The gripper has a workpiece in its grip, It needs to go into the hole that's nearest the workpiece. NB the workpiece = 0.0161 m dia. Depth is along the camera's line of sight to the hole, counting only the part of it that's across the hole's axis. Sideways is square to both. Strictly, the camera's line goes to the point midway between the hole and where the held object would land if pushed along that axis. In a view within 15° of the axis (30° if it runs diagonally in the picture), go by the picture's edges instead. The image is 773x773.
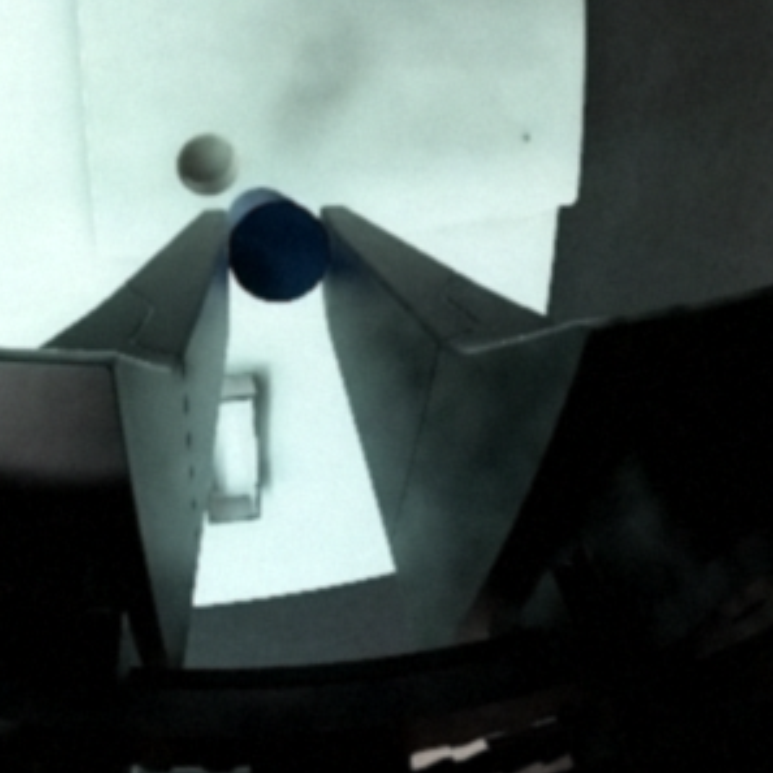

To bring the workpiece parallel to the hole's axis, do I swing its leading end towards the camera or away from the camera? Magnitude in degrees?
15° towards

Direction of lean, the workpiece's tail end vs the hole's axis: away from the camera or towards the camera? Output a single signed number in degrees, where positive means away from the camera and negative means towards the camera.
-15

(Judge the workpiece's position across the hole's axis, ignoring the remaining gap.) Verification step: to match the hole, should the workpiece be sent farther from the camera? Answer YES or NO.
NO

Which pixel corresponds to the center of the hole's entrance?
(209, 164)

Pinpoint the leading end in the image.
(260, 222)

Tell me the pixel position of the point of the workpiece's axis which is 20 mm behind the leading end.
(266, 232)

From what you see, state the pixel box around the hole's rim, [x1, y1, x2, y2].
[177, 133, 240, 195]

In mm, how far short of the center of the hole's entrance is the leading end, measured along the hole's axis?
Unclear when looking along the axis: roughly 17 to 35 mm. A look from the side would settle it.

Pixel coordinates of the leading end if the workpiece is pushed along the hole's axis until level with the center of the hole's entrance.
(243, 192)
